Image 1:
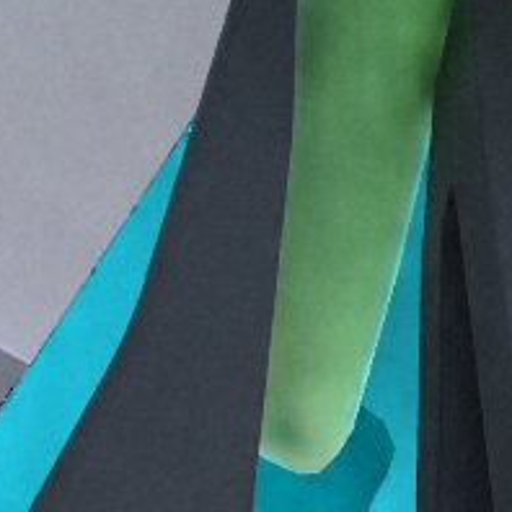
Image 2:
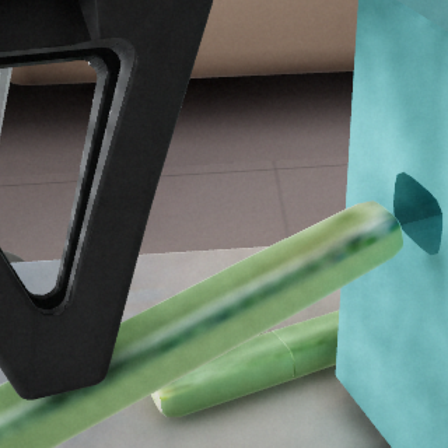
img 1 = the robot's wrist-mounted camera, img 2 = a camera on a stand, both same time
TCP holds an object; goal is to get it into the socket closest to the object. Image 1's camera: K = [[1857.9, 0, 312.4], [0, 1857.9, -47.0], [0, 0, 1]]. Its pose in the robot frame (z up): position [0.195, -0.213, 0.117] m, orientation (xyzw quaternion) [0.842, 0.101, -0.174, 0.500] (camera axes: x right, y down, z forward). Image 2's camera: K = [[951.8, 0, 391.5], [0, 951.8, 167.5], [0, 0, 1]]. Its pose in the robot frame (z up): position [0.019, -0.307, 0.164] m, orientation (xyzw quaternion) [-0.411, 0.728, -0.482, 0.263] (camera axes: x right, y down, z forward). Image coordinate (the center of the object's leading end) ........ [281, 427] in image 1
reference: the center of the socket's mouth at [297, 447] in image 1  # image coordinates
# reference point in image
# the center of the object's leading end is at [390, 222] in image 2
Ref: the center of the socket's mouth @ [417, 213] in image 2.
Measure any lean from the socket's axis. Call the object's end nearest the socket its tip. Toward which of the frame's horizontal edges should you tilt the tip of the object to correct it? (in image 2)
Toward the bottom edge

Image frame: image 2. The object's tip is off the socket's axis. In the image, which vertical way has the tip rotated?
Up

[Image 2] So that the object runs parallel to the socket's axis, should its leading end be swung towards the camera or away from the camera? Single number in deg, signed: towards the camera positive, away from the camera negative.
-7.7

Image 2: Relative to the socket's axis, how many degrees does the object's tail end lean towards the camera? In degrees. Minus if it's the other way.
-7.7

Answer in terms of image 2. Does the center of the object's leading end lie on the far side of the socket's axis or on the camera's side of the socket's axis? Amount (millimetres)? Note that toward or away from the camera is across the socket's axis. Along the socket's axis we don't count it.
camera's side, 1 mm

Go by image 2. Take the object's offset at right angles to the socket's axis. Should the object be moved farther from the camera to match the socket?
Yes
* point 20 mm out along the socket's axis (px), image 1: [295, 396]
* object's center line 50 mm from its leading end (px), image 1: [334, 137]
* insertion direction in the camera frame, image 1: [0.00, 0.48, 0.88]
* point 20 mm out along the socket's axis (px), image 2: [336, 234]
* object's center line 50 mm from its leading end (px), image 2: [175, 336]
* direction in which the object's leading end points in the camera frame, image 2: [0.83, -0.42, 0.37]
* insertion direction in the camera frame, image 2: [0.85, -0.20, 0.49]
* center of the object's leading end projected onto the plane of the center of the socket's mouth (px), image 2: [420, 214]
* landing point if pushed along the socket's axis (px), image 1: [283, 446]

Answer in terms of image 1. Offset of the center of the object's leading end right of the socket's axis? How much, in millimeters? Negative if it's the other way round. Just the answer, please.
-2

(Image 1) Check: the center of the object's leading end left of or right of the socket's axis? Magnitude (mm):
left, 2 mm
